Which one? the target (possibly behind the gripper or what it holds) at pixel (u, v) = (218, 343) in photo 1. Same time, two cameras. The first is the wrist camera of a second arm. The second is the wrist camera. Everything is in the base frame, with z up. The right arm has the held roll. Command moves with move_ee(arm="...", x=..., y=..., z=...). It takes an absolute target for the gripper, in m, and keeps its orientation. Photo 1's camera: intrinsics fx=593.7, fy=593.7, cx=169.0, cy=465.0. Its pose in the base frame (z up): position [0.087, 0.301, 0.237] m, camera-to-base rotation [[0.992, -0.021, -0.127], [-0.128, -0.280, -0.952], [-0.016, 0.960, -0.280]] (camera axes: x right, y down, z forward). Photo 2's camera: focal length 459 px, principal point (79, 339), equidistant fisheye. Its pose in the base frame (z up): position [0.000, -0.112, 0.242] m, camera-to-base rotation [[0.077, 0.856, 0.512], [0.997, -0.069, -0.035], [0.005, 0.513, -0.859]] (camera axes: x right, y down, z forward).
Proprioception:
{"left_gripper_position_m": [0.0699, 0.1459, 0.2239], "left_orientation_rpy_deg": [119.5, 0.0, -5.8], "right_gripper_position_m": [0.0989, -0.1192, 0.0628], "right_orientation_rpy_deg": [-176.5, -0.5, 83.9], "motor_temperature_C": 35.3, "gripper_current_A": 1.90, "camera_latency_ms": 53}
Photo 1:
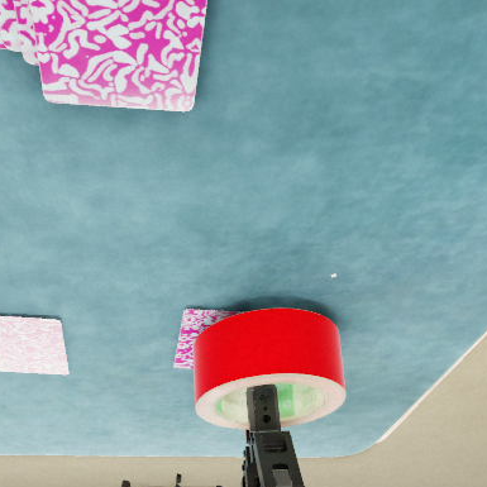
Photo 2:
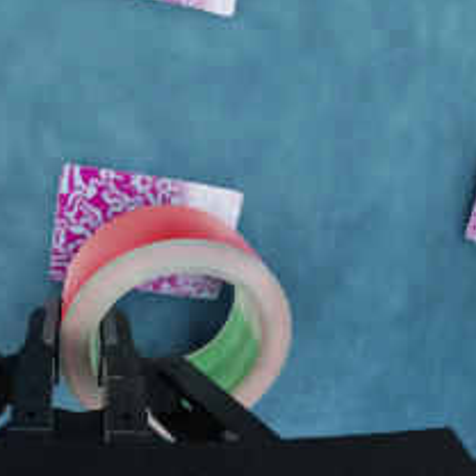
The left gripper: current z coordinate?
0.2239 m
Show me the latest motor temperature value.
35.3 C
